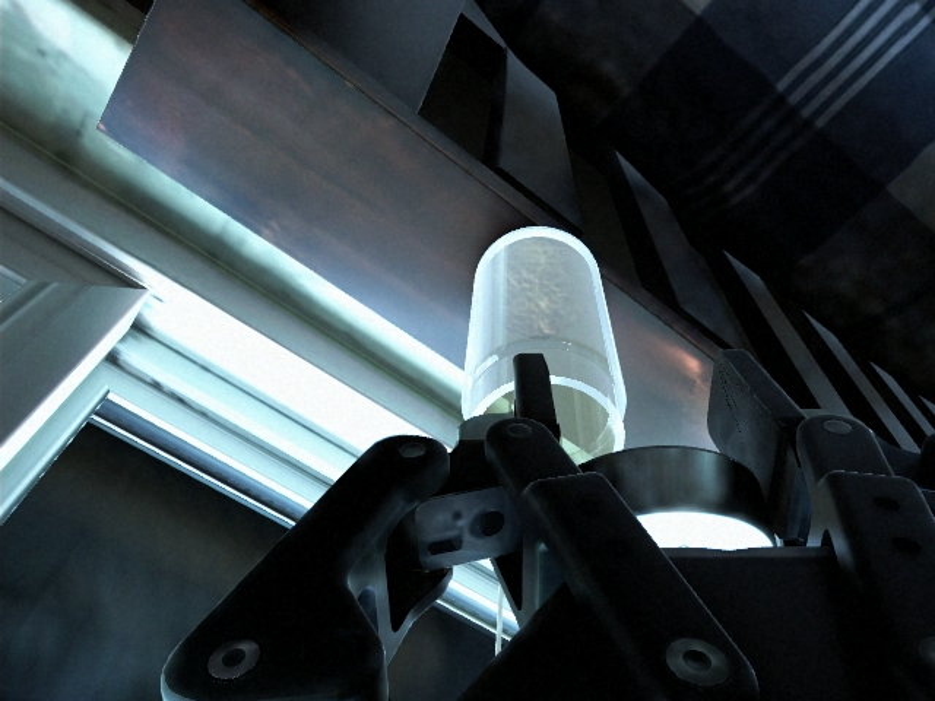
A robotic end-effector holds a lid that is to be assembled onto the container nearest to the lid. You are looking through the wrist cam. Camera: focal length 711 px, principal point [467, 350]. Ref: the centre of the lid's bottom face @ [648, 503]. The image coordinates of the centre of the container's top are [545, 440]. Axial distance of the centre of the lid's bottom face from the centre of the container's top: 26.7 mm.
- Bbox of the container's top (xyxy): [467, 376, 623, 497]
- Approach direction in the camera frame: [0.05, -0.53, 0.84]
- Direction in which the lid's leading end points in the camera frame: [0.02, -0.75, 0.66]
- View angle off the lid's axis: 62°
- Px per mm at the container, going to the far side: 3.2
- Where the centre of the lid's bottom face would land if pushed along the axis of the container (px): [630, 423]
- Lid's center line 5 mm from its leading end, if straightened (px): [652, 521]
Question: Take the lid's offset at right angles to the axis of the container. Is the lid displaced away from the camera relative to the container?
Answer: No
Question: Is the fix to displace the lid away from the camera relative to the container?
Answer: Yes
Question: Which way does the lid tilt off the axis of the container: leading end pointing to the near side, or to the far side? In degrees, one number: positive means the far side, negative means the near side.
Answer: -17
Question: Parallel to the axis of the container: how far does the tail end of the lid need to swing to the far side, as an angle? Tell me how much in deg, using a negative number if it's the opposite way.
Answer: -17
